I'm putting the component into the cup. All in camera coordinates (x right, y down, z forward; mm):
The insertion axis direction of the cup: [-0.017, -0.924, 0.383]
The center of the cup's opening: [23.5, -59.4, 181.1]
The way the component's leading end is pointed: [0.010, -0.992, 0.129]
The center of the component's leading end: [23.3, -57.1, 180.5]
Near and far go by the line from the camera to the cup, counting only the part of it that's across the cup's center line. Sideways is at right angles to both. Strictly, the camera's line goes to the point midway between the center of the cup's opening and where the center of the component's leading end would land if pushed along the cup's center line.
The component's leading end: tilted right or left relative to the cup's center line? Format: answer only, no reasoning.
right
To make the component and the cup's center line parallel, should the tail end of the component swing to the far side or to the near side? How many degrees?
15° to the near side
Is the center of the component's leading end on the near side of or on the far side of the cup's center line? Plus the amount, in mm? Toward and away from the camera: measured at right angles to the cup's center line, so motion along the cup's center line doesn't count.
0.3 mm to the far side
